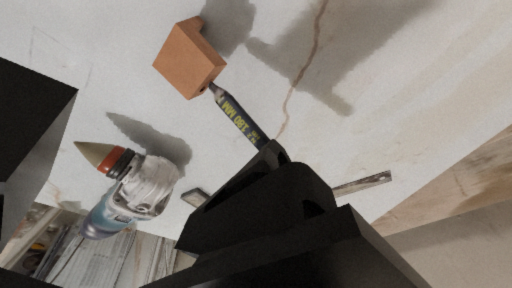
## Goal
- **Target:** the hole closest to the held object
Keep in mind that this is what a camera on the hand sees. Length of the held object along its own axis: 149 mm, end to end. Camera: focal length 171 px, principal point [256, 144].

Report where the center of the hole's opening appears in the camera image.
[205, 85]
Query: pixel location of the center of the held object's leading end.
[209, 83]
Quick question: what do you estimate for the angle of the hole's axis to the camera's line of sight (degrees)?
78°
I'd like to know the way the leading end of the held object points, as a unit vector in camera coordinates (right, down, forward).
[-0.66, -0.74, -0.15]
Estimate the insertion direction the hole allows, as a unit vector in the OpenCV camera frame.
[-0.68, -0.70, -0.21]
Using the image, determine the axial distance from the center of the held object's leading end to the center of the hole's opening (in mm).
0.9 mm
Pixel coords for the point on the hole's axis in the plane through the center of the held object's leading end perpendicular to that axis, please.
[206, 86]
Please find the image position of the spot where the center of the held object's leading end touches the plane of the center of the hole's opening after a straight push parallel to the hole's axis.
[208, 82]
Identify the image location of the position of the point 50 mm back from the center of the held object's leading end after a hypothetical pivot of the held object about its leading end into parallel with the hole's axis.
[254, 130]
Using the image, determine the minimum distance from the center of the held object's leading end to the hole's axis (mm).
4.2 mm
